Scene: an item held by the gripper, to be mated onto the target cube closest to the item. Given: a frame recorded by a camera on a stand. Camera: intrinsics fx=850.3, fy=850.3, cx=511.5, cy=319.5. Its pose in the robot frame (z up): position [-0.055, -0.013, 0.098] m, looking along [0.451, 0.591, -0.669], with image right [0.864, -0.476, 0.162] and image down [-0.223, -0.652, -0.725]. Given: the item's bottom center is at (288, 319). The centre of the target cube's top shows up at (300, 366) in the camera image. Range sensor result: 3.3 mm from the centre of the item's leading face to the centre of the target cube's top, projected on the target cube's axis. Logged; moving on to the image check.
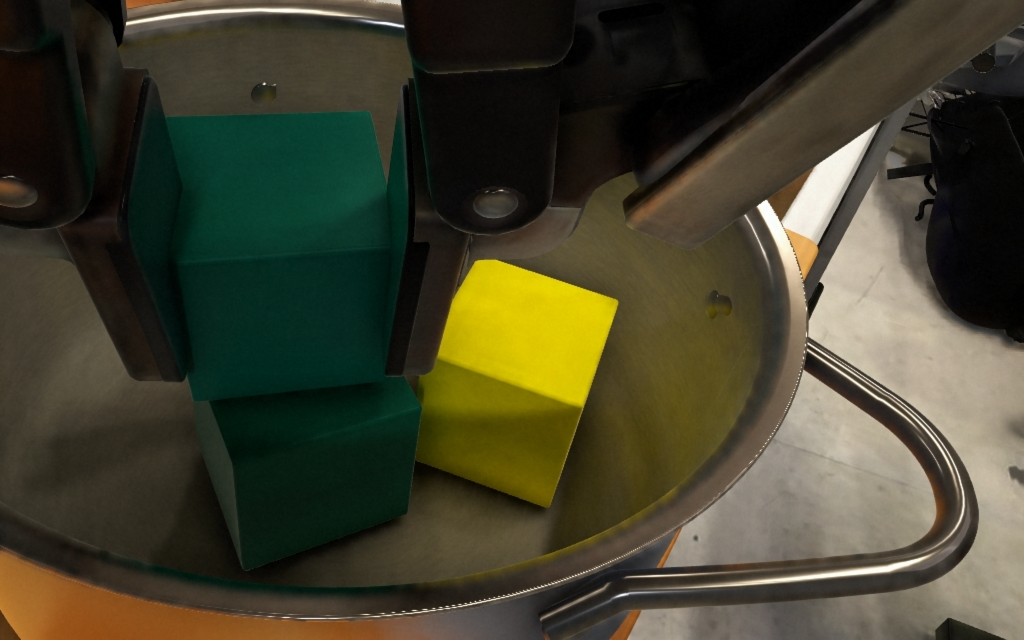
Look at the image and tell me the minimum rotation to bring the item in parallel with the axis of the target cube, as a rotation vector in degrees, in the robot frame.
[-5, 4, 0]
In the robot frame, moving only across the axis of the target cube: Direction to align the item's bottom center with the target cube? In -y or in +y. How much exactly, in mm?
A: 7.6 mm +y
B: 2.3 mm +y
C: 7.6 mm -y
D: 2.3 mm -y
C
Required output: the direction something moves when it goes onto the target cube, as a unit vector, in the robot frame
[0.00, 0.00, -1.00]
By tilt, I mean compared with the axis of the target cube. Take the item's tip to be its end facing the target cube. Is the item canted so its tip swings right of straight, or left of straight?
Right
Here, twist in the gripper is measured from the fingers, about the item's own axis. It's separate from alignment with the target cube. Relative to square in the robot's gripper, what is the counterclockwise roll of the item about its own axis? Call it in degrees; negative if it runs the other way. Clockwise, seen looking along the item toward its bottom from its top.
7.3
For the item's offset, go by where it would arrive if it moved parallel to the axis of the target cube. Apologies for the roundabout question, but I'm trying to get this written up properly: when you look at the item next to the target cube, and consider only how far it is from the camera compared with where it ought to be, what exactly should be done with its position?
Move it closer to the camera
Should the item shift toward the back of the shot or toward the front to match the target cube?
Toward the front
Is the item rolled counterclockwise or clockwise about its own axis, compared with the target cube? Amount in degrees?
Clockwise, 14.0°
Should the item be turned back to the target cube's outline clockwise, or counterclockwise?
counterclockwise
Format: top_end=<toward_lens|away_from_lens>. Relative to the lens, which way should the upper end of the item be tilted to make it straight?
top_end=away_from_lens
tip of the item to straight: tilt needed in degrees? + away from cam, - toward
-6.0°
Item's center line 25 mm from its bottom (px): (278, 201)
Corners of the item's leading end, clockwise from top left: (191, 260), (368, 248), (393, 382), (192, 404)
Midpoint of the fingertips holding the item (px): (293, 328)
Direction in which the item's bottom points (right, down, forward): [-0.14, 0.65, 0.75]
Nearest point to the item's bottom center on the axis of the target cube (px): (300, 351)
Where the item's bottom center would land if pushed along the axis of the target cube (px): (289, 333)
